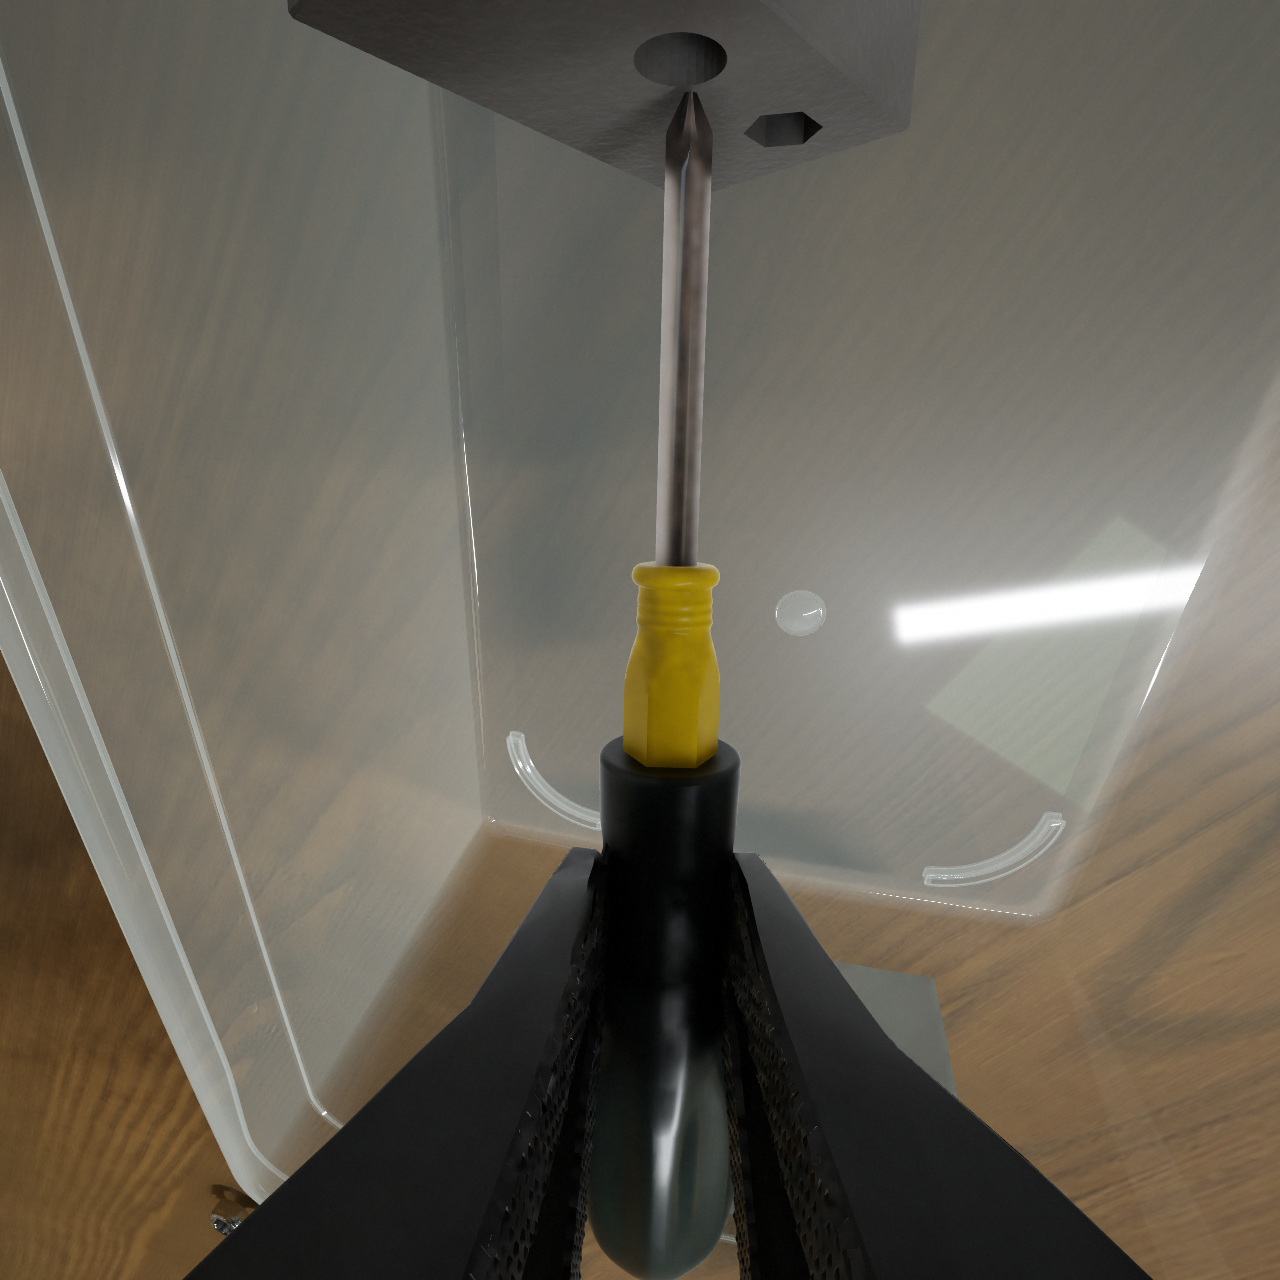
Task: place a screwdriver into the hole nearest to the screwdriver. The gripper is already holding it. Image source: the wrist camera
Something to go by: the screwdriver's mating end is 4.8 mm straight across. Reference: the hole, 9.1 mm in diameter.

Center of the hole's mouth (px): (680, 61)
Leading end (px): (690, 92)
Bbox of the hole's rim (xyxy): [633, 32, 727, 86]
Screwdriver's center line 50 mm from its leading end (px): (676, 579)
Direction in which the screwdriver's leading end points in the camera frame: [0.02, -0.98, -0.21]
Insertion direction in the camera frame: [0.02, -0.97, -0.23]
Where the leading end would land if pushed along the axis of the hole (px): (691, 78)

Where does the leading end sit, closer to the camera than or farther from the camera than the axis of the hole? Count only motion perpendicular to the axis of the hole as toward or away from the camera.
Farther

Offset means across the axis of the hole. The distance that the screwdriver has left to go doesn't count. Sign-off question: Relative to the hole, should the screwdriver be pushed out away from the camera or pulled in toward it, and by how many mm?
In toward the camera, 3 mm

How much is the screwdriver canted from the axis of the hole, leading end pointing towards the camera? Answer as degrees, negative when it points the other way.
-1
